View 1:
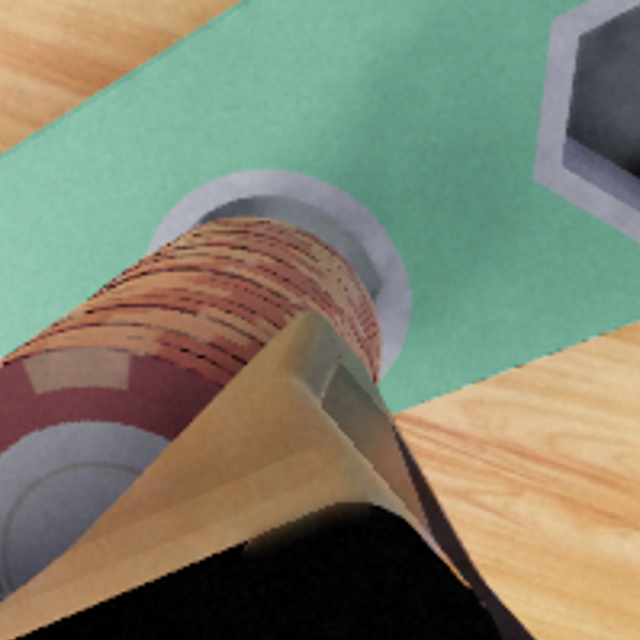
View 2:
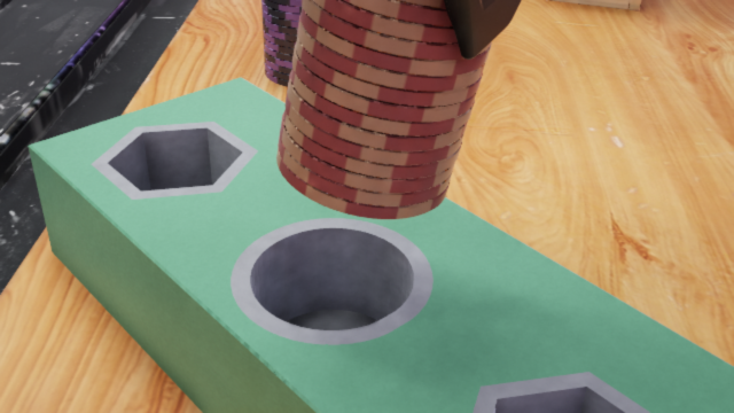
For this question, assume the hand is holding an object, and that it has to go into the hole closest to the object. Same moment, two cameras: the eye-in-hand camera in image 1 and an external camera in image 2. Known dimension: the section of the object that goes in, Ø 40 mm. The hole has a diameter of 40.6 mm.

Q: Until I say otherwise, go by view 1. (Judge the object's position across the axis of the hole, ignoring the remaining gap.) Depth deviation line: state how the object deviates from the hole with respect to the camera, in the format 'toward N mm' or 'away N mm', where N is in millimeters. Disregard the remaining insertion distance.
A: toward 6.8 mm

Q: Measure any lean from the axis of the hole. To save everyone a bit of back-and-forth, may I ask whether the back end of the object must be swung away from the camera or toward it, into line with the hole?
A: Away
